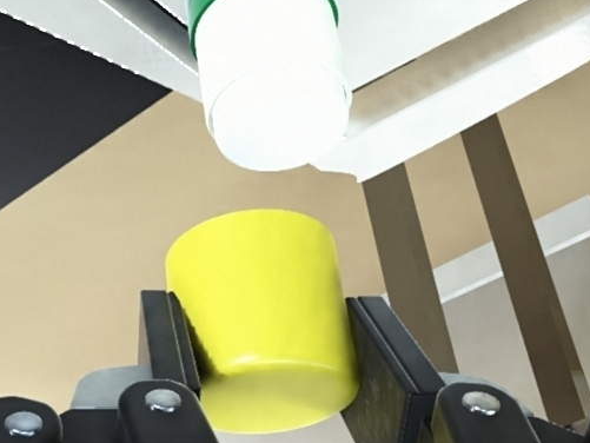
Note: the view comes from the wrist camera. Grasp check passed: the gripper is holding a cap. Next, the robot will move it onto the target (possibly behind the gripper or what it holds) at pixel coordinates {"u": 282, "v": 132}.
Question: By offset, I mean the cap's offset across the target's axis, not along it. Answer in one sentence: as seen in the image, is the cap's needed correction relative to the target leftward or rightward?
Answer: Its needed correction is rightward.
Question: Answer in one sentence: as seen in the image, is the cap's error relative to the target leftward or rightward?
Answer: Its error is leftward.
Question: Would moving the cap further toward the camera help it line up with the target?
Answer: Yes
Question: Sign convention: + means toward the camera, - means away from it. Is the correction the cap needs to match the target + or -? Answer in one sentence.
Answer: The correction is +.
